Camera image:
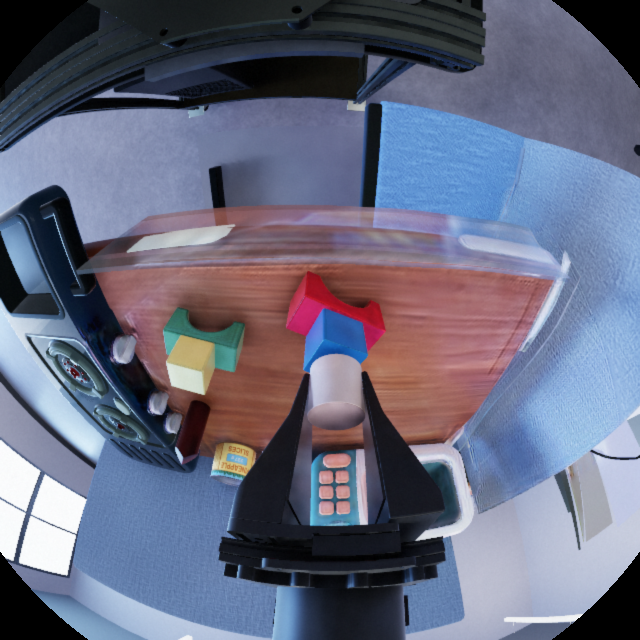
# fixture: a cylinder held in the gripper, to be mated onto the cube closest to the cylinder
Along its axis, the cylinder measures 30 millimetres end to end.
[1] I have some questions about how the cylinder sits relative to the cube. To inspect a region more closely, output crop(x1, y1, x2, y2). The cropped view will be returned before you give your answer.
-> crop(280, 290, 410, 420)
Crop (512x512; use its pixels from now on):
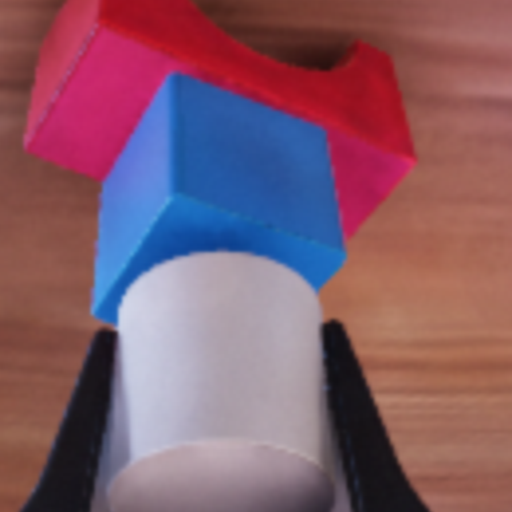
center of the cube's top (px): [216, 288]
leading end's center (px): [220, 318]
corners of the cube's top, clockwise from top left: [172, 191], [352, 255], [253, 368], [88, 317]
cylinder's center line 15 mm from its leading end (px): [221, 405]
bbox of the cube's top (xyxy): [88, 191, 352, 368]
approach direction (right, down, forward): [0.02, -0.63, 0.77]
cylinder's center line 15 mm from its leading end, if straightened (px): [222, 404]
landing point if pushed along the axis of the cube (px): [218, 273]
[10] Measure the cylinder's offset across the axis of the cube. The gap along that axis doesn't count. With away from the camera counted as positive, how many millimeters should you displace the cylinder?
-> 3.2 mm
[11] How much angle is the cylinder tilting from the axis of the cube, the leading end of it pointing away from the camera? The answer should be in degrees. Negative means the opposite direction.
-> -1
